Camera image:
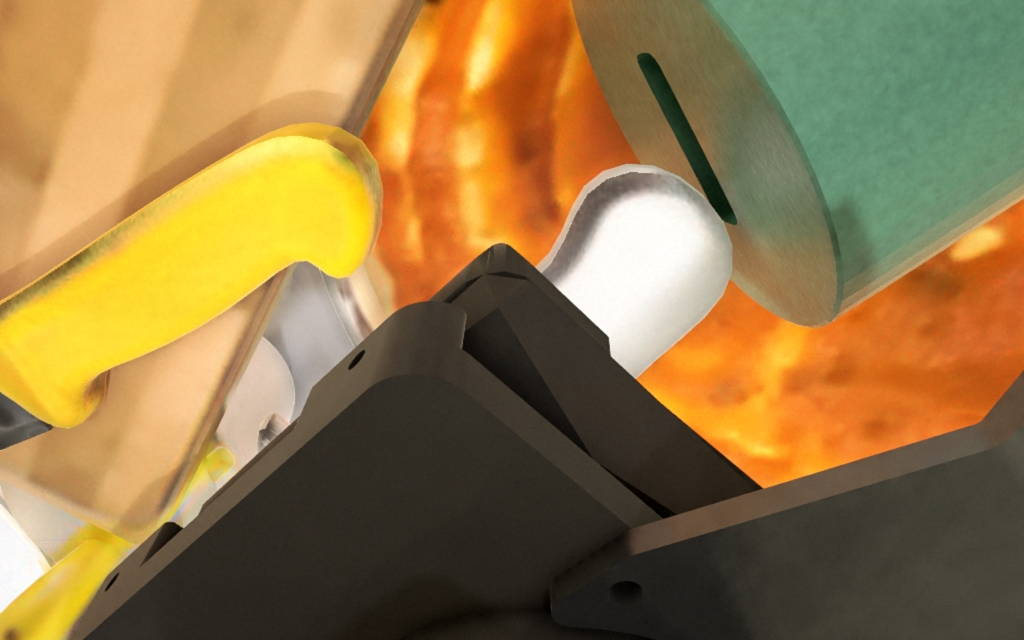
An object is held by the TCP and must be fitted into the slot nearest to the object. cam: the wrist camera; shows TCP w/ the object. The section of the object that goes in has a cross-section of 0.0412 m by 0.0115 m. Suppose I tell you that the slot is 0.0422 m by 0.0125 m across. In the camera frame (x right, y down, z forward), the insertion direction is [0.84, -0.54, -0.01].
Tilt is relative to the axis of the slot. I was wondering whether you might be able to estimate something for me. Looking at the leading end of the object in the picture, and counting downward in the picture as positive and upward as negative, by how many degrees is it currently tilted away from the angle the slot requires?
-7°
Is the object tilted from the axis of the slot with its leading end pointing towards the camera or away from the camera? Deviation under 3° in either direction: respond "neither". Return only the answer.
Towards
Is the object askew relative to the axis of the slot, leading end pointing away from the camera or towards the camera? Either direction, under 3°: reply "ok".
Towards
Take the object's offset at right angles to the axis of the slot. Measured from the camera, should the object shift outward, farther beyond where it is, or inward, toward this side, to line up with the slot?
Inward
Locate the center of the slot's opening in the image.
[688, 141]
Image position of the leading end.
[709, 202]
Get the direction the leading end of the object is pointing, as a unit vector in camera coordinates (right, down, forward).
[0.74, -0.62, -0.26]
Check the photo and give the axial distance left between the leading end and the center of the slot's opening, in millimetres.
3 mm
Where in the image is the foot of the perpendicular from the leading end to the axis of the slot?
[677, 148]
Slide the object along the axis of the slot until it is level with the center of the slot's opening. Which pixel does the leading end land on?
[719, 196]
